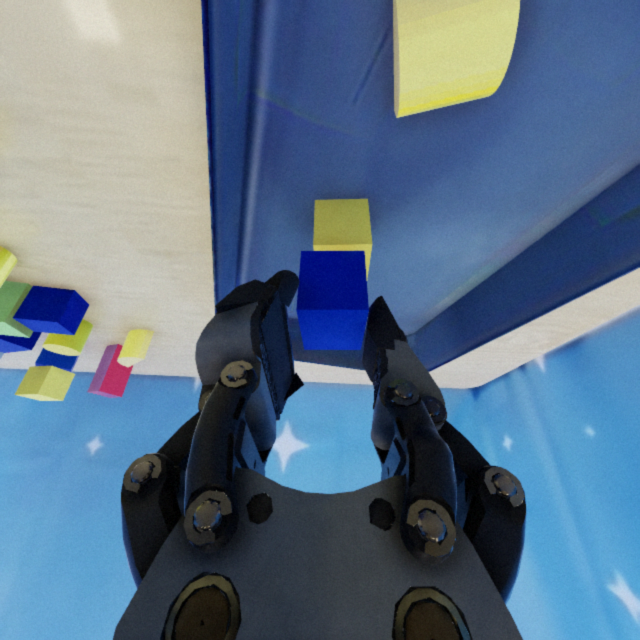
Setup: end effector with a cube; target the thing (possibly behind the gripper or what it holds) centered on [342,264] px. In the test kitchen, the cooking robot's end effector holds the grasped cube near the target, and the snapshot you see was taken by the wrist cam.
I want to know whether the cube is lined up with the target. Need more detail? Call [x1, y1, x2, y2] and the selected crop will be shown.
[230, 180, 410, 360]
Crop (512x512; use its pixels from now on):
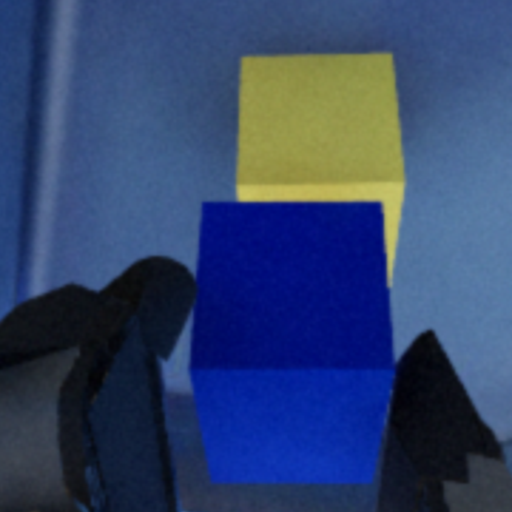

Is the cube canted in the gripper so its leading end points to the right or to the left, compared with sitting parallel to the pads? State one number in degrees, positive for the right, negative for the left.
-1

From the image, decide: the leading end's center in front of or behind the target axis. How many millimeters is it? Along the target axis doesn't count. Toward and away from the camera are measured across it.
3.3 mm in front

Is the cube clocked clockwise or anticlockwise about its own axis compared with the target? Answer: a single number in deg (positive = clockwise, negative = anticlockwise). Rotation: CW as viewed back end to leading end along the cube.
1
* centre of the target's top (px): (319, 241)
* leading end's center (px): (291, 276)
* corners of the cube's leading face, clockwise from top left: (202, 202), (382, 200), (364, 337), (219, 337)
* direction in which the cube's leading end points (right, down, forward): [0.03, -0.86, 0.51]
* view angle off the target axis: 50°
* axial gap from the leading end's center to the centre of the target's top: 10.4 mm
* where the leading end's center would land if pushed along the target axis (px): (292, 229)
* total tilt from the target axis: 2°
